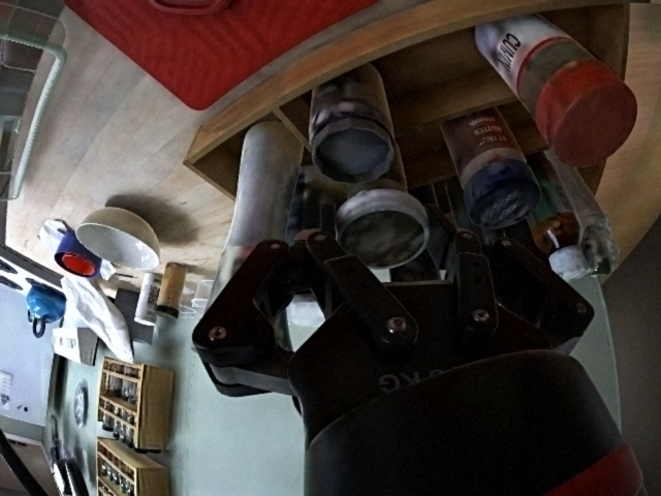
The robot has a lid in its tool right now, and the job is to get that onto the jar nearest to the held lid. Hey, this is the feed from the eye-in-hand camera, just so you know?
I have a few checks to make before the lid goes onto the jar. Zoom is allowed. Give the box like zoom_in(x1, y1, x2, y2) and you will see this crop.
zoom_in(290, 90, 500, 300)
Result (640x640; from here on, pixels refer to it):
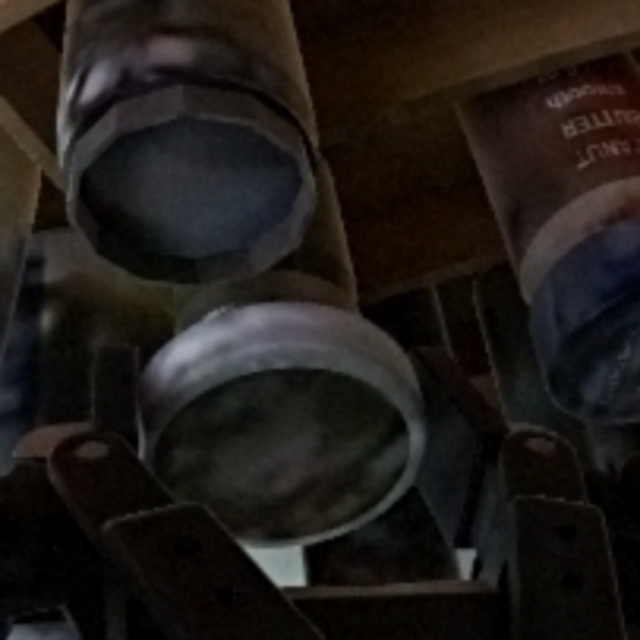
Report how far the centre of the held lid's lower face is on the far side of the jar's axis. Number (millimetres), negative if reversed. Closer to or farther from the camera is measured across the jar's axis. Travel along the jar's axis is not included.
18.5
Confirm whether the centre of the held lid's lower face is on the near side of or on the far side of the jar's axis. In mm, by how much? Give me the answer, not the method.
18.5 mm to the far side
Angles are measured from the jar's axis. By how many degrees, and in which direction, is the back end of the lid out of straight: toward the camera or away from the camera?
11°, toward the camera
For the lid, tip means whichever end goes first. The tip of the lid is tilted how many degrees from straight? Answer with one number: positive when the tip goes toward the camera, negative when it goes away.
-11°
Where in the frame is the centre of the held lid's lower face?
(274, 414)
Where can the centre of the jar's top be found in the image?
(191, 208)
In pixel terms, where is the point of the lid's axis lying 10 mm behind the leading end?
(280, 455)
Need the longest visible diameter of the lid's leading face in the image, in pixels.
289
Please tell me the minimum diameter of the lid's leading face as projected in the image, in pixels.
204
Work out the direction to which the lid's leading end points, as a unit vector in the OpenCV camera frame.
[0.01, -0.77, 0.64]
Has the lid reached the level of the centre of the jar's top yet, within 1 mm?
No
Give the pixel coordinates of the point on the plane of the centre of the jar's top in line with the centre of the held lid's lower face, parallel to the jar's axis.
(259, 266)
